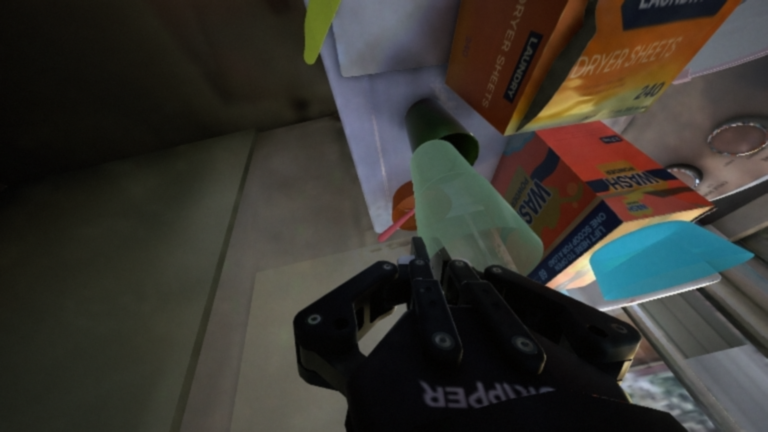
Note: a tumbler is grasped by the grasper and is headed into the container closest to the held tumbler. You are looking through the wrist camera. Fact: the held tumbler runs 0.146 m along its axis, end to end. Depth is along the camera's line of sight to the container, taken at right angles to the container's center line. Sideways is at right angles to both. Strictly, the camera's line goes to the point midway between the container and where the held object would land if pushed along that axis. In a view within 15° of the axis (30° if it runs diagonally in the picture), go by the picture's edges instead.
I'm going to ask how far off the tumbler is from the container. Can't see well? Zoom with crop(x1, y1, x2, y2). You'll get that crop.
crop(330, 90, 620, 380)
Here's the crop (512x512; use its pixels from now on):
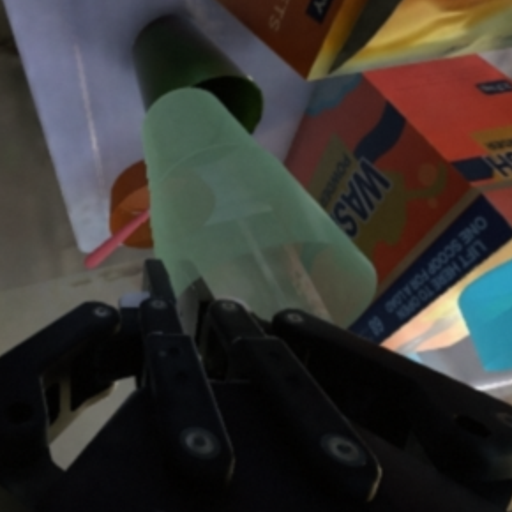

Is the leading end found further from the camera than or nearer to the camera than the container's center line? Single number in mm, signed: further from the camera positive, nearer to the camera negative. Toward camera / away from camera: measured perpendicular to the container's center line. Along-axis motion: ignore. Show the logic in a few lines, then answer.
Leading end at [181, 125], container at [207, 125]
Gap along the axis ≈ 7.7 mm
Pushed straight in, it lands at [178, 118]
Its miss has a component of 20.8 px nearer to the camera
Scale that way ≈ 1.06 px/mm
Offset = 20.8 / 1.06 = 19.6 mm
So: -19.6

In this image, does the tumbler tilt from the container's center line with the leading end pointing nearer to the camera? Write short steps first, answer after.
If it were straight, the tumbler would be seen about 45° from end-on
It's seen about 33° from end-on
Its back end leans 45 - 33 = 12° nearer to the camera, so its leading end points further from the camera
So: no

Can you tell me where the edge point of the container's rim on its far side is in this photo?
[222, 156]

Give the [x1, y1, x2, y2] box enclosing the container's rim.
[154, 76, 262, 165]

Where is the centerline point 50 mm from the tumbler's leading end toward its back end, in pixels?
[201, 170]

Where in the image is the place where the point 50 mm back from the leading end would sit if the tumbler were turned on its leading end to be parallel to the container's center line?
[208, 180]
